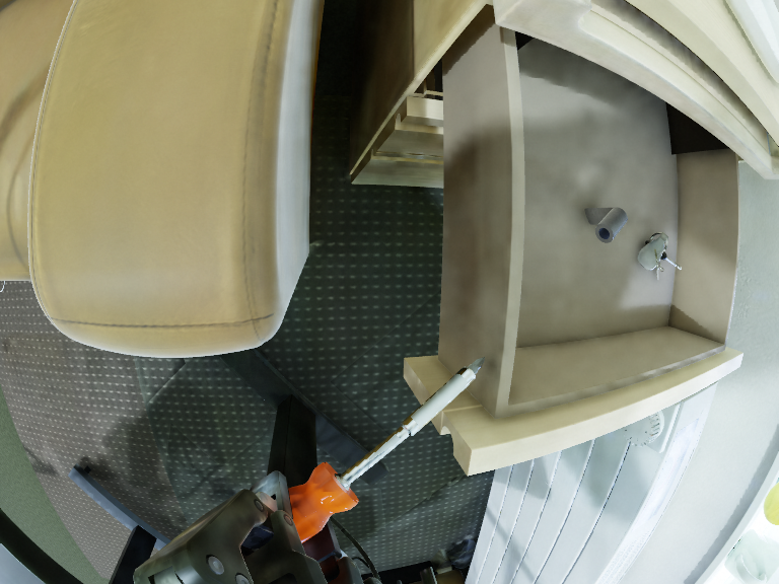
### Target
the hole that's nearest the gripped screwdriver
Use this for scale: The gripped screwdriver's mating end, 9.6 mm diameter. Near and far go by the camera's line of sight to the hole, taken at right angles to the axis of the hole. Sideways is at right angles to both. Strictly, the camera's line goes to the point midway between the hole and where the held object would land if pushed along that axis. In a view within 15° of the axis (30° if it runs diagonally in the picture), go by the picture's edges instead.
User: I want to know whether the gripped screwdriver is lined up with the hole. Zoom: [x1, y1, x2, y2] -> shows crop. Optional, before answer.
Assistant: [420, 190, 660, 430]
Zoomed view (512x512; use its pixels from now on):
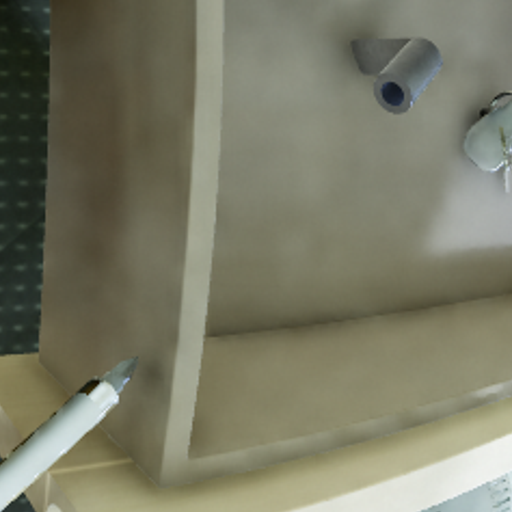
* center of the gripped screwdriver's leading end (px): (138, 358)
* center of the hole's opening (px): (392, 93)
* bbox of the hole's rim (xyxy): [380, 81, 404, 105]
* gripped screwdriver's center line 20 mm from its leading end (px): (86, 407)
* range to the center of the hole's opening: 29.0 cm
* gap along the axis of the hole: 150 mm
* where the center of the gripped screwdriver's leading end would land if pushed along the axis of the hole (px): (389, 96)

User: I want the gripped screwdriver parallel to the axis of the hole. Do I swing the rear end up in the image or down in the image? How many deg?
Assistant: 1° up

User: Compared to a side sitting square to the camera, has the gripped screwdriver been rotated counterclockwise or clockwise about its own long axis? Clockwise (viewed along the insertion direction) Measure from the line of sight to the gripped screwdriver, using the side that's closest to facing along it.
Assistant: counterclockwise
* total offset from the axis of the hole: 2 mm
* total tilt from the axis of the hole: 1°
